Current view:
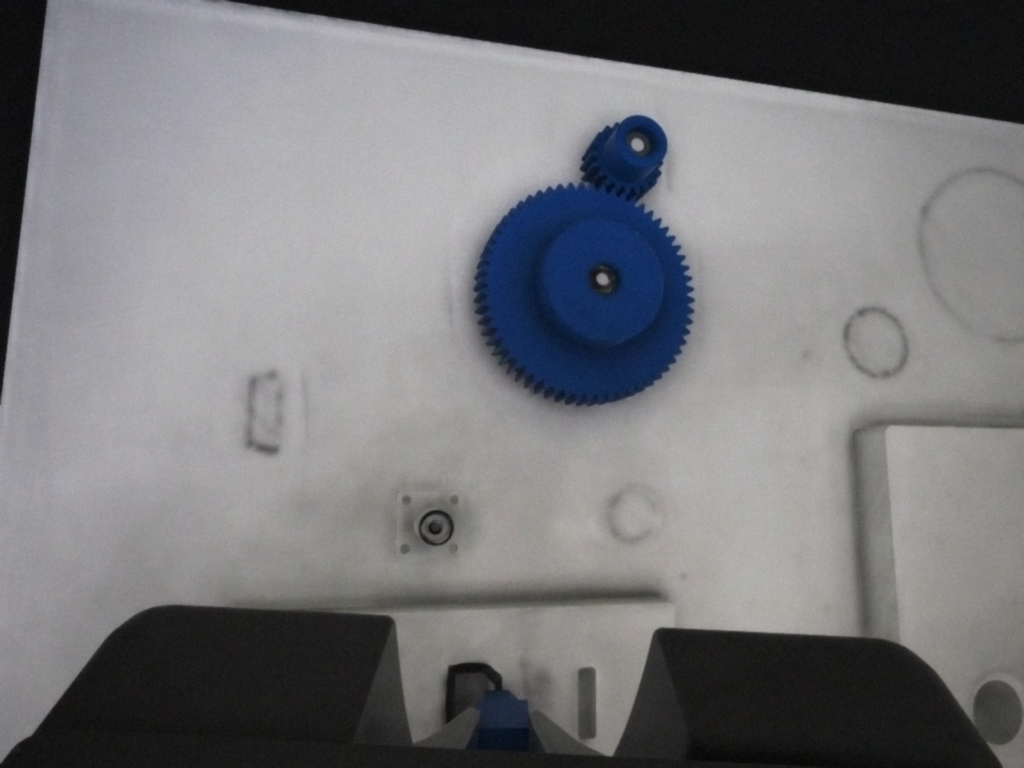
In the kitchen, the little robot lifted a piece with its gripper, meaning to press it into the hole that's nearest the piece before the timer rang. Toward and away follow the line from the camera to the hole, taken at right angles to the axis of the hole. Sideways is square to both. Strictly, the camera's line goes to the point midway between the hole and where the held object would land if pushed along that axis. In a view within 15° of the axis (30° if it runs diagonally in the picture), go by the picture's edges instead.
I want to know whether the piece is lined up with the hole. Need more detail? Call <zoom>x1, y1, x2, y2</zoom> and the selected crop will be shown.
<zoom>420, 608, 580, 768</zoom>
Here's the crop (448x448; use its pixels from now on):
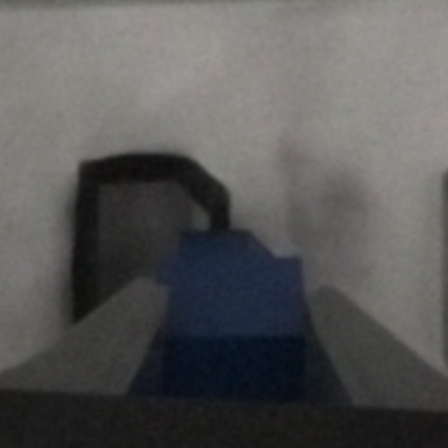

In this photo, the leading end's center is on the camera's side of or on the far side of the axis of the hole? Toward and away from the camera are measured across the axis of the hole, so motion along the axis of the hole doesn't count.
Far side

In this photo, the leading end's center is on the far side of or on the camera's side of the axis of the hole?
Far side

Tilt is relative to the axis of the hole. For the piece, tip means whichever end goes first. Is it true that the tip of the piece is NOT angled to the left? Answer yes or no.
yes

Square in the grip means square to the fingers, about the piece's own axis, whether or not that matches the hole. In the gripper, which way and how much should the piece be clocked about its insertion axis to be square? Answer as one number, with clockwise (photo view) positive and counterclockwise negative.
3°

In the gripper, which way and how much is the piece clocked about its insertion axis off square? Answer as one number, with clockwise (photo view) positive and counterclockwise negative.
-3°

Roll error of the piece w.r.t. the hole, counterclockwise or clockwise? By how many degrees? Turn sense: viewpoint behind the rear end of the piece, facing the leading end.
Counterclockwise, 1°

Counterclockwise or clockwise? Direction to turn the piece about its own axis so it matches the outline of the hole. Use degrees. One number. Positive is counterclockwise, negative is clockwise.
-1
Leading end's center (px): (233, 334)
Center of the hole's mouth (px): (154, 292)
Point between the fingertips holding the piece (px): (224, 330)
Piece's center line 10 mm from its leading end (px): (231, 387)
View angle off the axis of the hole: 20°
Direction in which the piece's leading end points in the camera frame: [0.00, 0.07, 1.00]
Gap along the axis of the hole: 0.0025 m
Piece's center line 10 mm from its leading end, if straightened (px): (259, 377)
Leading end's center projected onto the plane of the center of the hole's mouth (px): (226, 324)
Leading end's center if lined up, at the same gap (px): (159, 302)
